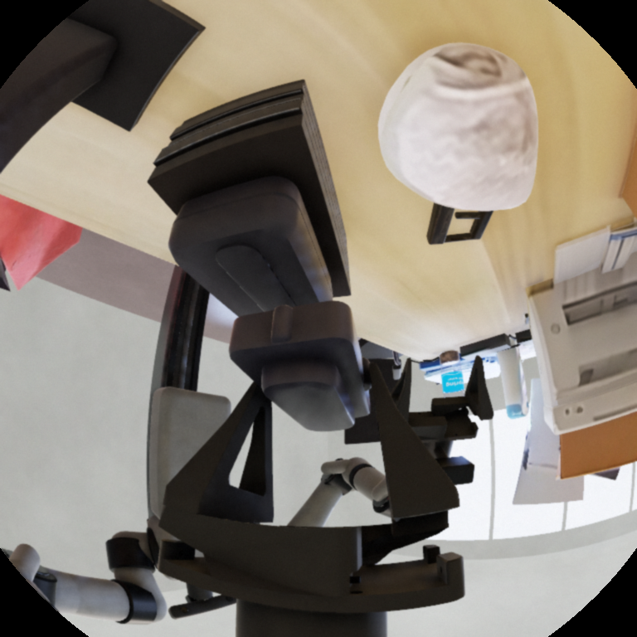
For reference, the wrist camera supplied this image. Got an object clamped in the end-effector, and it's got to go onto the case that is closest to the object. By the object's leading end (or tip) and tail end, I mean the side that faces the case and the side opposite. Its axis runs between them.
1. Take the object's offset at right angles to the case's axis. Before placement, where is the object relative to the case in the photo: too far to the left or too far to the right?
It's too far to the right.

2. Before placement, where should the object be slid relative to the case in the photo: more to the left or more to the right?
It should be slid more to the left.

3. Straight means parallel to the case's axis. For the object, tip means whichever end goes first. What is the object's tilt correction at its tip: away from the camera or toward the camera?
The tip needs 13.8° toward the camera.
